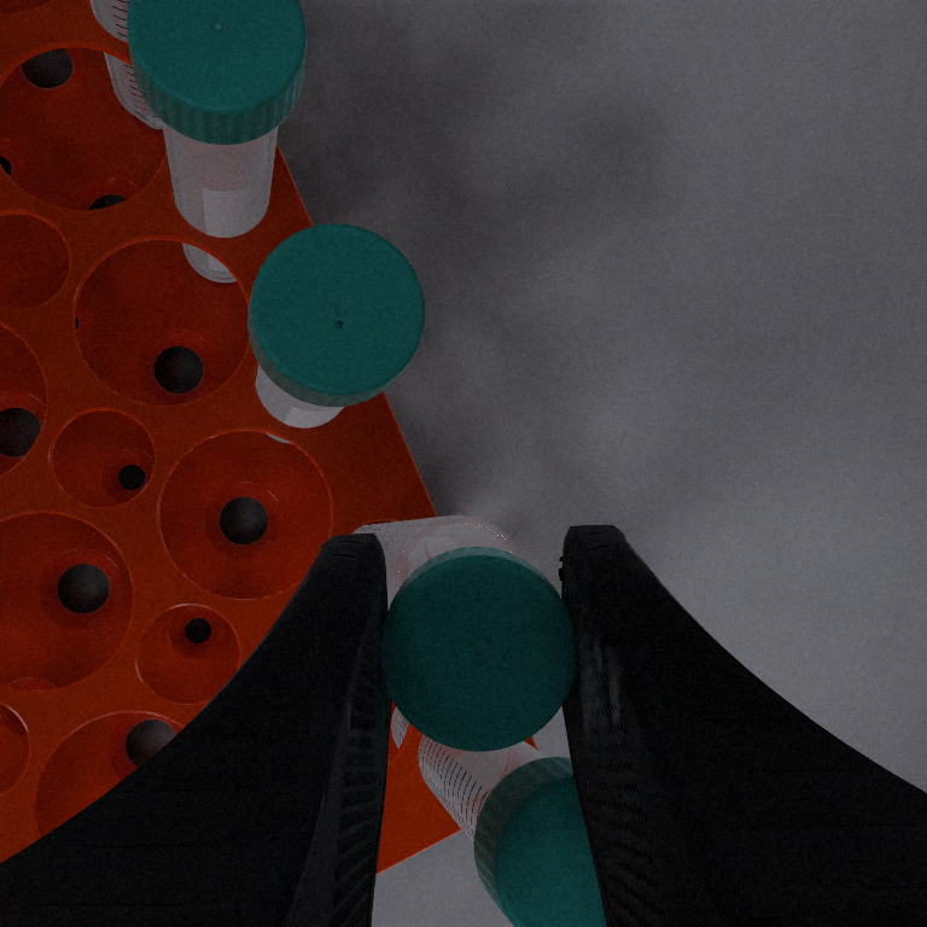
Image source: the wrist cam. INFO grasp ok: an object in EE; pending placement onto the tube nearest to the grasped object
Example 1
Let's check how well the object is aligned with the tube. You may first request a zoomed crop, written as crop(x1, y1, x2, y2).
crop(310, 420, 700, 810)
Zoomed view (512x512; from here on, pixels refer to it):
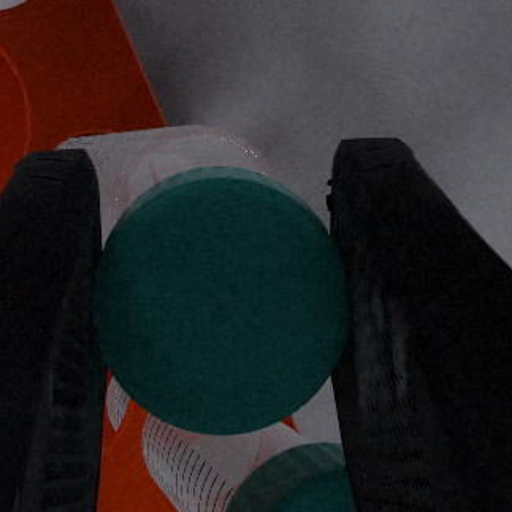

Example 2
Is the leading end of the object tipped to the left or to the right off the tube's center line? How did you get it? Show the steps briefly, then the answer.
Leading end at (218,287)
10 mm back along its center line: (221,306)
If it were straight, that would be at (246,298)
The difference has a component of 24.5 px to the left
At about 12.0 px/mm, that's 24.5 / 12.0 = 2.0 mm
Its tail end leans asin(2.0 / 10) = 12° that way, so its leading end points to the right
So: Right

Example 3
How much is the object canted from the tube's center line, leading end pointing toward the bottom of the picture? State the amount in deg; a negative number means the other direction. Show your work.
Leading end at (218,287)
10 mm back along its center line: (221,306)
If it were straight, that would be at (246,298)
The difference has a component of 8.1 px toward the bottom of the picture
At about 12.49 px/mm, that's 8.1 / 12.49 = 0.6 mm
Its tail end leans asin(0.6 / 10) = 3° that way, so its leading end points toward the top of the picture
So: -3

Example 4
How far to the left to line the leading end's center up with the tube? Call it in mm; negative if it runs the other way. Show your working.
Leading end at (218,287), tube at (197,215)
Gap along the axis ≈ 5.2 mm
Pushed straight on, it lands at (205,282)
Its miss has a component of 8.7 px to the right
Scale that way ≈ 10.62 px/mm
Offset = 8.7 / 10.62 = 0.8 mm
So: 0.8

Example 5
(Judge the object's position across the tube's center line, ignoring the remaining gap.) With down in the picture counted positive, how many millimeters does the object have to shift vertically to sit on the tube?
-6.2 mm

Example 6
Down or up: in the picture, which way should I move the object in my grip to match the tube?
up
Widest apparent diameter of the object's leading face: 245 px
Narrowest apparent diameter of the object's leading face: 242 px
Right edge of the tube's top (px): (285,214)
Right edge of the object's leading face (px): (340,289)
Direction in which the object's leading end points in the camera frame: [-0.01, 0.01, 1.00]
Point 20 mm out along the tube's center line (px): (251,224)
